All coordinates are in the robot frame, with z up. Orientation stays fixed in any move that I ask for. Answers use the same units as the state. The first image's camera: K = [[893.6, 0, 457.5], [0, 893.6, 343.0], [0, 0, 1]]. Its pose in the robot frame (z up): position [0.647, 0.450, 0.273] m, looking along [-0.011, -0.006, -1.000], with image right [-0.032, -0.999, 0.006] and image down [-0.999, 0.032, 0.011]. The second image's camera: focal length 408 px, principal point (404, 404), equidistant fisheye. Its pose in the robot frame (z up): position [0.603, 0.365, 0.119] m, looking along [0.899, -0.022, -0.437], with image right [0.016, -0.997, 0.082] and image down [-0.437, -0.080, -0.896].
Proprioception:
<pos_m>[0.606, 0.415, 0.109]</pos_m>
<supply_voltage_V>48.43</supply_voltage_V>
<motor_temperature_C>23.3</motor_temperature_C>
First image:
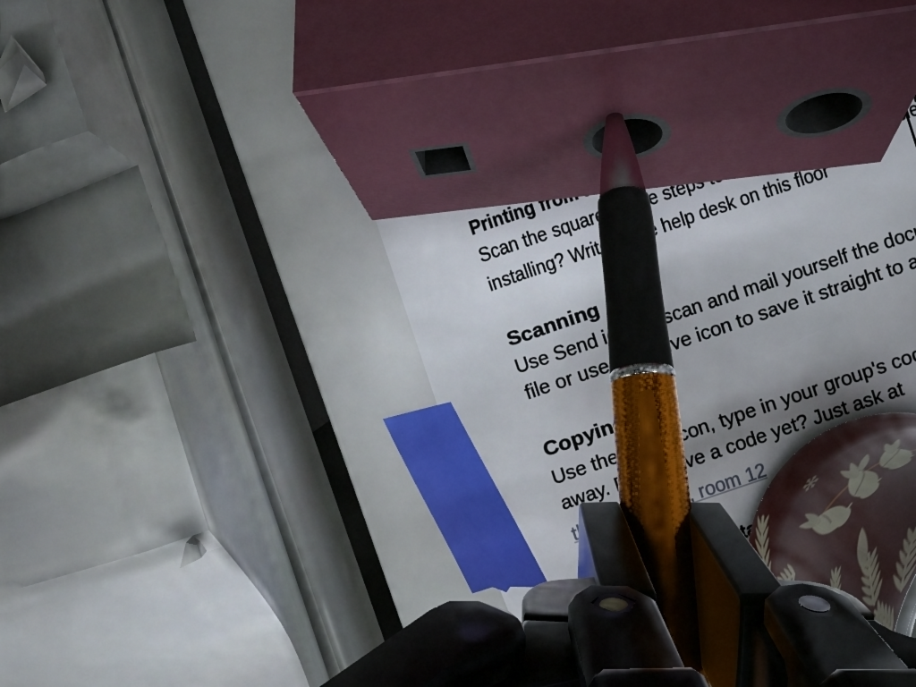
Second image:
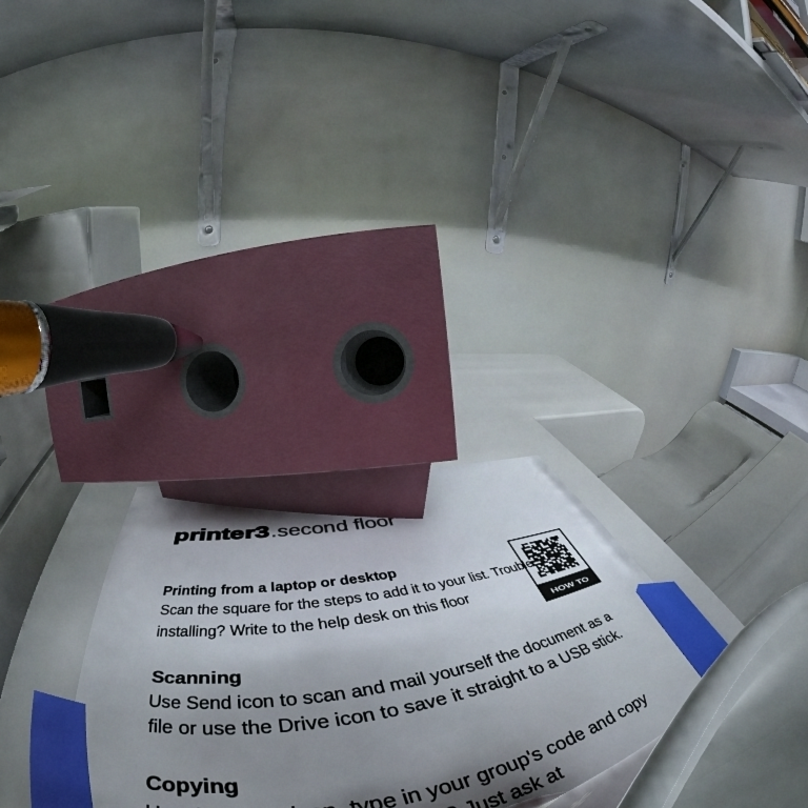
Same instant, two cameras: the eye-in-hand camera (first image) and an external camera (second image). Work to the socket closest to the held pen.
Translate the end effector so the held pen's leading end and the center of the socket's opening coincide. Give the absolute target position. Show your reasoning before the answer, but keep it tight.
Now at [0.606, 0.415, 0.109]
Move by [-0.003, -0.004, -0.009]
x: 0.606 - 0.003 = 0.603
y: 0.415 - 0.004 = 0.411
z: 0.109 - 0.009 = 0.100
Answer: [0.603, 0.411, 0.100]
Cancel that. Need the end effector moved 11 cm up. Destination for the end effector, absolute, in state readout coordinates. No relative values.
[0.606, 0.415, 0.219]
